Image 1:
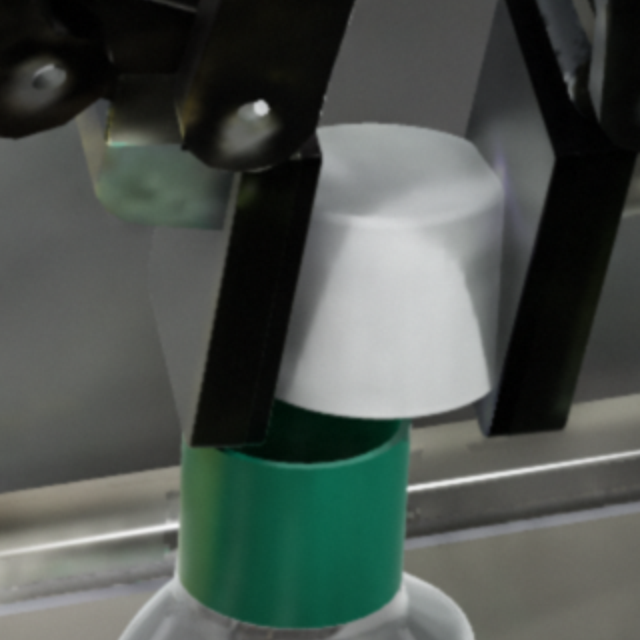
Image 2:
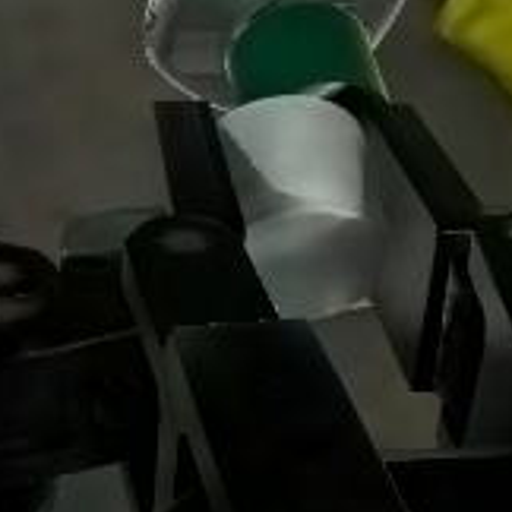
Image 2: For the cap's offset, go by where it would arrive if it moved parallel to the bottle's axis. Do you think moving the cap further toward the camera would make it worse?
Yes
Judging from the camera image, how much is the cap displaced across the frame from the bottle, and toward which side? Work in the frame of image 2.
6.0 mm toward the left
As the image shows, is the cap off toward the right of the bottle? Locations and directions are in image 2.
No
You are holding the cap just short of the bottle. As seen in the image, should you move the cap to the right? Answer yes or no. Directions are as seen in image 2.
Yes
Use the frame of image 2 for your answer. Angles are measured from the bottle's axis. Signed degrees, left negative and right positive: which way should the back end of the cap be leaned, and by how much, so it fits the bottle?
+2°
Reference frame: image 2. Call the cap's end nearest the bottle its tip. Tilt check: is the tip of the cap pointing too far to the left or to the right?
right
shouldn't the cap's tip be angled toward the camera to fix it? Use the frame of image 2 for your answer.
no
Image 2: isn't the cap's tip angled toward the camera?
yes
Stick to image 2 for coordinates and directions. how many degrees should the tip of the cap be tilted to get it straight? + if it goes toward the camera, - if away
-4°
